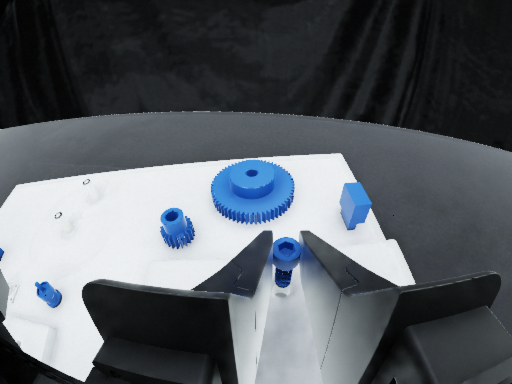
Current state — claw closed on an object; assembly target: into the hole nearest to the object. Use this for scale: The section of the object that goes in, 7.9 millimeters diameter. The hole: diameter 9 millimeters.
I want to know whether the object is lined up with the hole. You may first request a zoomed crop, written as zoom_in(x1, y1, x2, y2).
zoom_in(230, 230, 330, 330)
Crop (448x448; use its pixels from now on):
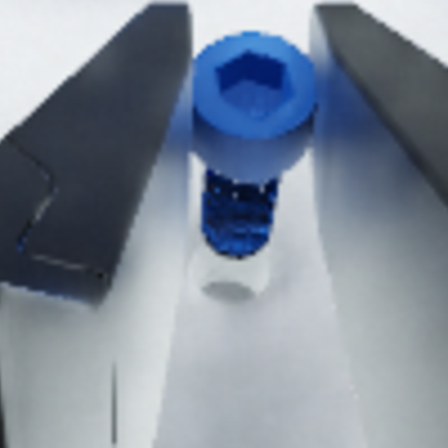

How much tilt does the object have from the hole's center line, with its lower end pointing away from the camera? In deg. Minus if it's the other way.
-1

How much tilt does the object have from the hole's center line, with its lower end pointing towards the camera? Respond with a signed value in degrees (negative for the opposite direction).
+1

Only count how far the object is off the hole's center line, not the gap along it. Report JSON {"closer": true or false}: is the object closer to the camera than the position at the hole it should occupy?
{"closer": false}

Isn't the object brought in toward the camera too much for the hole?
No

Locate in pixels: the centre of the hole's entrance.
(231, 266)

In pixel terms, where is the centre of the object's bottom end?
(235, 227)

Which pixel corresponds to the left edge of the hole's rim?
(191, 262)

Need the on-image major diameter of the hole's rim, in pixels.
79 px

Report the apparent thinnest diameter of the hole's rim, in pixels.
70 px

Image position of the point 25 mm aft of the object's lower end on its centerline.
(251, 99)

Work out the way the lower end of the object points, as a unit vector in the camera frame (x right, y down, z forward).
[0.02, 0.75, 0.66]

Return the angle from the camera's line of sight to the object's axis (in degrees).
29°

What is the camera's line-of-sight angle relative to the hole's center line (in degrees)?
26°

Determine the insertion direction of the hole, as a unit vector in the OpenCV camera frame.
[0.03, 0.74, 0.68]

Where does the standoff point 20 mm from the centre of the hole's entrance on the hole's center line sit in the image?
(241, 180)

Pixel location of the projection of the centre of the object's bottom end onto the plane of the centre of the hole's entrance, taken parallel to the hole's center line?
(232, 250)

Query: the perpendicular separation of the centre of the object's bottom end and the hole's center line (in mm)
2 mm
